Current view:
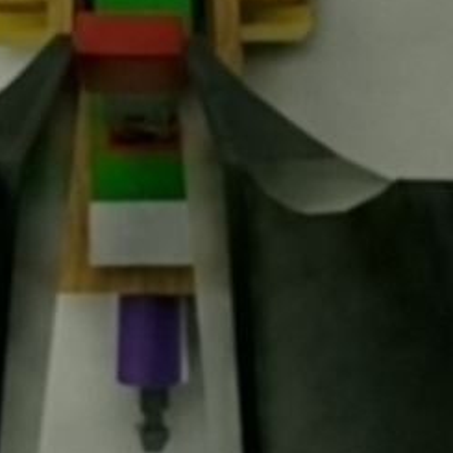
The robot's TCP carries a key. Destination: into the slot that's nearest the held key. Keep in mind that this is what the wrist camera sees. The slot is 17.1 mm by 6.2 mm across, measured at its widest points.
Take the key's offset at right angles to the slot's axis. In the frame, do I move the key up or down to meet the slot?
down

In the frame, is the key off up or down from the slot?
up

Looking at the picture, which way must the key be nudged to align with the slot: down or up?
Down

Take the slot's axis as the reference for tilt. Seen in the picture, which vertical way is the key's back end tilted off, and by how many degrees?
Up, 10°

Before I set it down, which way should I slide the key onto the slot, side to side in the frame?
Right

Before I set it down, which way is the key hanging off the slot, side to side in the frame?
Left

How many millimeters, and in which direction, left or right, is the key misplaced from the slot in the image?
2.5 mm, left
